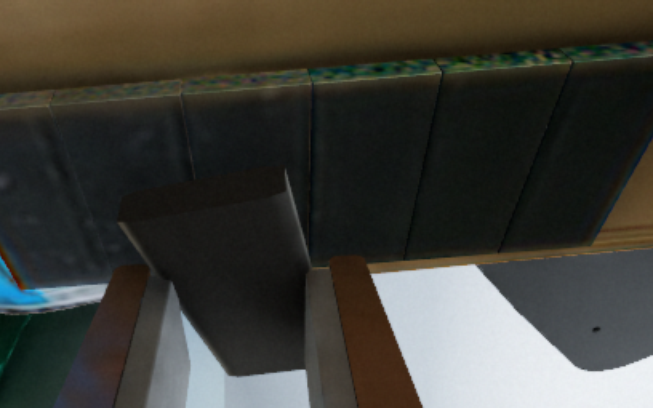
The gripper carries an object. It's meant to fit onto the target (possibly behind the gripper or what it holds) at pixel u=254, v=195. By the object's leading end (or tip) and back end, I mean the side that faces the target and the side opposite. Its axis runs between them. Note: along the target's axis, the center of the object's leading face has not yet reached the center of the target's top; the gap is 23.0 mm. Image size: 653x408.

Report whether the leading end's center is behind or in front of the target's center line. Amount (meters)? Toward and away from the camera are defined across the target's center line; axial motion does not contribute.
0.003 m in front
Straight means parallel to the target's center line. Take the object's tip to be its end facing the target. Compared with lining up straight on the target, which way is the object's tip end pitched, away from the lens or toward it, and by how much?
Toward the lens, 8°
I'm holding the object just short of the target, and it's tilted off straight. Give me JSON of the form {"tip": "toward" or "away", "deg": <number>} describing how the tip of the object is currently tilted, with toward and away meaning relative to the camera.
{"tip": "toward", "deg": 8}
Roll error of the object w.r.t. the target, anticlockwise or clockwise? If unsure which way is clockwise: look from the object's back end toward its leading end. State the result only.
Anticlockwise
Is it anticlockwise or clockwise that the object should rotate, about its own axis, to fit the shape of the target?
Clockwise
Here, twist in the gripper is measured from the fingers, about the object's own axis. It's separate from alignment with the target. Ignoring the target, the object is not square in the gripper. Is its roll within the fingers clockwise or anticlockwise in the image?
Anticlockwise
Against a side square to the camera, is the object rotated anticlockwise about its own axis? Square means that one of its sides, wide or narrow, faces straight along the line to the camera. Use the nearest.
Yes
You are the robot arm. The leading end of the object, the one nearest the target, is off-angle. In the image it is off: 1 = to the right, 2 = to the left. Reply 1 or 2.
1
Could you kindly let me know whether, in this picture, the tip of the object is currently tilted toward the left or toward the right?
The tip is tilted toward the right.
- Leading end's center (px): (249, 281)
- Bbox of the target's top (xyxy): [179, 81, 313, 277]
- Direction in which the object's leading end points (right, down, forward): [-0.02, -0.80, 0.59]
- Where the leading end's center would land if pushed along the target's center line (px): (242, 183)
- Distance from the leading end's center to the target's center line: 0.003 m
